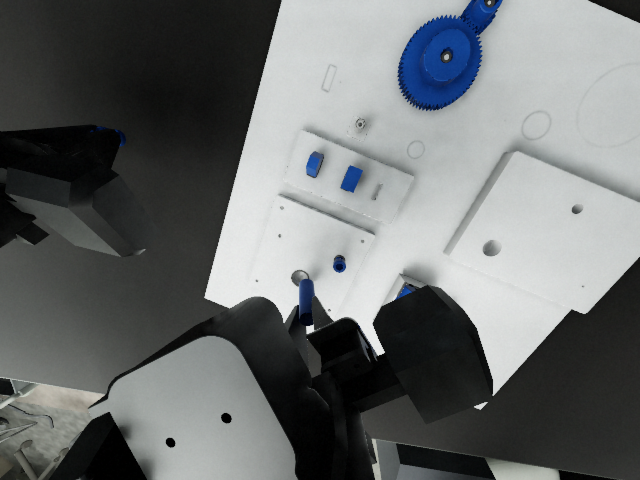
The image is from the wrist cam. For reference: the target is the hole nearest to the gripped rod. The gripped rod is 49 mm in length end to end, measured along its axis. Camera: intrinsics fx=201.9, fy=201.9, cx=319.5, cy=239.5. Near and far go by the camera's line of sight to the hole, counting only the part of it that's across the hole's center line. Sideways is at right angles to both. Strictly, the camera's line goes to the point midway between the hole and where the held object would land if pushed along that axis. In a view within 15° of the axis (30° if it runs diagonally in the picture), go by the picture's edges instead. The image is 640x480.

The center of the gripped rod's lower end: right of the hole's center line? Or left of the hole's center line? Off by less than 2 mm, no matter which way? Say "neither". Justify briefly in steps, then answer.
Leading end at (306, 284), hole at (300, 278)
Gap along the axis ≈ 9.4 mm
Pushed straight in, it lands at (307, 280)
Its miss has a component of 7.6 px right
Scale that way ≈ 0.89 px/mm
Offset = 7.6 / 0.89 = 8.5 mm
=> Right
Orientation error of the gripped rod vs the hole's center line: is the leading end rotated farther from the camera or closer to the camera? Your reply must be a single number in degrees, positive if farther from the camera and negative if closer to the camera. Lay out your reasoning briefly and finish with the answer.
Leading end at (306, 284)
30 mm back along its center line: (307, 304)
If it were straight, that would be at (301, 299)
The difference has a component of 2.4 px farther from the camera
At about 0.93 px/mm, that's 2.4 / 0.93 = 2.6 mm
Its rear end leans asin(2.6 / 30) = 5° that way, so its leading end points closer to the camera
=> -5
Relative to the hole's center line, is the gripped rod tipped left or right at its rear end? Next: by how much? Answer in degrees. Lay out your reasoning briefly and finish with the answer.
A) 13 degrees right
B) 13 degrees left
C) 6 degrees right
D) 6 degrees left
Leading end at (306, 284)
30 mm back along its center line: (307, 304)
If it were straight, that would be at (301, 299)
The difference has a component of 7.5 px right
At about 1.07 px/mm, that's 7.5 / 1.07 = 7.0 mm
Its rear end leans asin(7.0 / 30) = 13° that way, so its leading end points left
=> A
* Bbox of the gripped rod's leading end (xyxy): [298, 278, 313, 290]
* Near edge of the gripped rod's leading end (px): (308, 278)
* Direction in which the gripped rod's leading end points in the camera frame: [-0.10, -0.41, 0.91]
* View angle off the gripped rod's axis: 37 degrees
